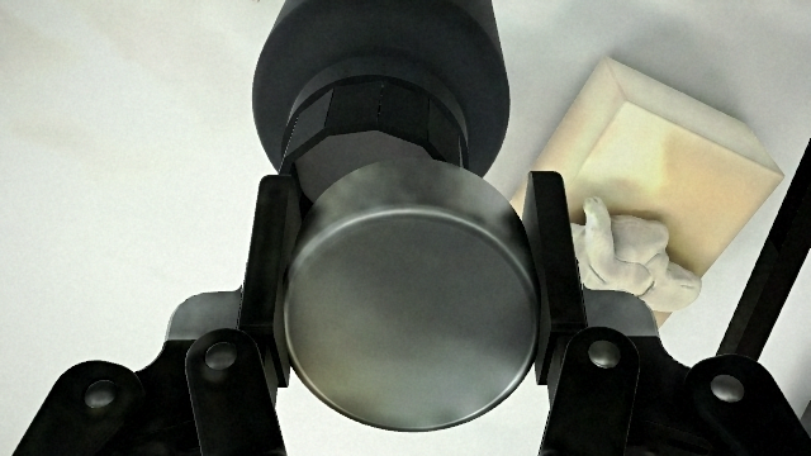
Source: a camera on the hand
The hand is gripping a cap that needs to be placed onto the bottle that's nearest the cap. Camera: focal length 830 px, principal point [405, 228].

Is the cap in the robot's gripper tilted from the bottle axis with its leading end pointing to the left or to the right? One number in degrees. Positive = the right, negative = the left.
+1.4

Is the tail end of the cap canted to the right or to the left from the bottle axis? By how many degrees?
1.4 degrees left

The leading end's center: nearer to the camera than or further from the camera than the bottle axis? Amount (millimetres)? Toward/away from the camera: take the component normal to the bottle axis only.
4.1 mm further

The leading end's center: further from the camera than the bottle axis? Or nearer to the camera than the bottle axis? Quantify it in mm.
4.1 mm further

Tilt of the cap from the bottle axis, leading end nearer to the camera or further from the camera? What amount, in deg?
8.0 degrees further

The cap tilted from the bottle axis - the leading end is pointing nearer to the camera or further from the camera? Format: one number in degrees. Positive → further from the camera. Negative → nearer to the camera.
+8.0

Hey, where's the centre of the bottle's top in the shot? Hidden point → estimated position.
[368, 211]

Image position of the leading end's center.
[412, 269]

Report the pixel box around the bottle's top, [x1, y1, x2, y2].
[270, 122, 466, 289]

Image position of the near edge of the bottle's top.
[373, 121]

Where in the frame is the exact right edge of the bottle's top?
[466, 217]

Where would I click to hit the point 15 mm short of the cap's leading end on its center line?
[410, 304]

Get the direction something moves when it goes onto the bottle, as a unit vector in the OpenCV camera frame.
[0.02, -0.54, 0.84]

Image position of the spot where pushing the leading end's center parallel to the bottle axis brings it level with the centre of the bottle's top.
[413, 229]
